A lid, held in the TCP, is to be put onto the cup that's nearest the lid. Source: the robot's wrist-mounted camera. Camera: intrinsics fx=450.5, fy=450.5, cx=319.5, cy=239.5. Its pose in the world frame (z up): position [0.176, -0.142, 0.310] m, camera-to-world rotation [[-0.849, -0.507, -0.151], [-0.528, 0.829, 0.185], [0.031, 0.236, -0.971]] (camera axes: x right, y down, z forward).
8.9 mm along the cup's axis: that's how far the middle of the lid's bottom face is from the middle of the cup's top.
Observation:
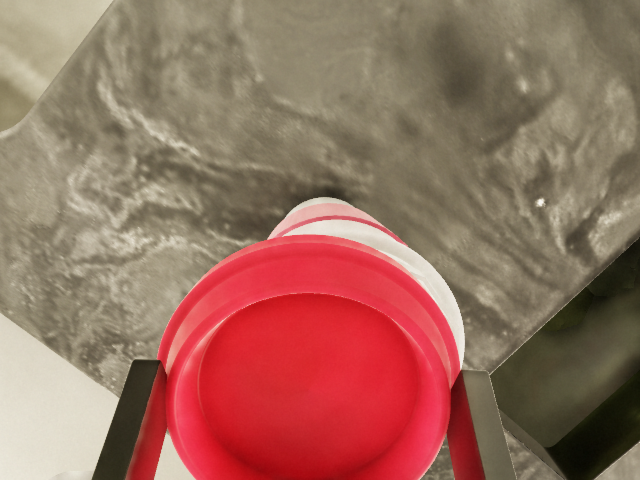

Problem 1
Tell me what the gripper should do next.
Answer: Tilt the lid's back end 2.3 degrees closer to the camera, pivoting on its leading end. Shift the lid 0.0118 m right and 0.0052 m farther from the camera. Then slide it straight on.
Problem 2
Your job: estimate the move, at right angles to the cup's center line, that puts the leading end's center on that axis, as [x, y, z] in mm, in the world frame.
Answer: [-12.5, -2.9, 0.0]
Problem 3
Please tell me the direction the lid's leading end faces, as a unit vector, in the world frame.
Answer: [0.01, -0.05, -1.00]
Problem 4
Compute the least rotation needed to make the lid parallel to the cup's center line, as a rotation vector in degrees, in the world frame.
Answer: [3, 0, 0]
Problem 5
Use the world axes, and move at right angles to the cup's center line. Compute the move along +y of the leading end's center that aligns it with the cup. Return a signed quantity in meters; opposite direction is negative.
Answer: -0.0029
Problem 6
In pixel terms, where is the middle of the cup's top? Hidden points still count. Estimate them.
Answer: (344, 366)
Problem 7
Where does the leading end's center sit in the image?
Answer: (309, 369)
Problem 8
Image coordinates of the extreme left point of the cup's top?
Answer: (226, 377)
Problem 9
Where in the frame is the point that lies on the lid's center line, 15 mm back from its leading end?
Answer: (308, 397)
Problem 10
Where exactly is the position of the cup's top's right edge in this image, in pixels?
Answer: (461, 354)
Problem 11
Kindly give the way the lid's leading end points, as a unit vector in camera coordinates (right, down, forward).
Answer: [-0.01, -0.28, 0.96]
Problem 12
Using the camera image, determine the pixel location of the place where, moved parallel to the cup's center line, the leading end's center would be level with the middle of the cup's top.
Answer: (309, 355)
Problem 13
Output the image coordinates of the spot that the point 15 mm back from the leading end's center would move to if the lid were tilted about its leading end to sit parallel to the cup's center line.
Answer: (309, 395)
